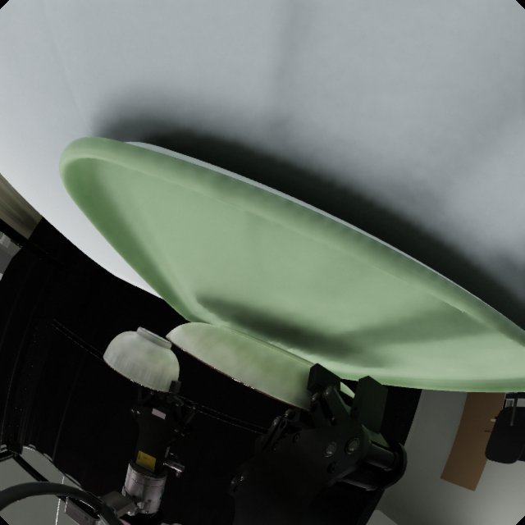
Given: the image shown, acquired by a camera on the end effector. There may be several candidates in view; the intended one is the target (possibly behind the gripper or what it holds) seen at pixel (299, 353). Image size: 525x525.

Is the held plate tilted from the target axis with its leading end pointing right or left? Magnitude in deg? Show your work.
Leading end at (276, 353)
30 mm back along its center line: (261, 384)
If it were straight, that would be at (263, 385)
The difference has a component of 2.6 px left
At about 1.17 px/mm, that's 2.6 / 1.17 = 2.2 mm
Its rear end leans asin(2.2 / 30) = 4° that way, so its leading end points right
Final answer: Right, 4 degrees
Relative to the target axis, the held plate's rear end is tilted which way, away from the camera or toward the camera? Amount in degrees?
Toward, 2 degrees
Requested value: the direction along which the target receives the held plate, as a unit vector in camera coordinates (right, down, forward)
[0.36, -0.86, 0.36]
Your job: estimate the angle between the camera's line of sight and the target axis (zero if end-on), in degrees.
85 degrees
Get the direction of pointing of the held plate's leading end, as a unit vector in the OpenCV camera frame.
[0.43, -0.82, 0.38]
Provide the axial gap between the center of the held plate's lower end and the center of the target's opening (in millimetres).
7.2 mm
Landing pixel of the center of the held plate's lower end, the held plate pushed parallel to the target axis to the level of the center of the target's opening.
(279, 346)
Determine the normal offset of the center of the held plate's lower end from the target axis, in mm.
19.7 mm
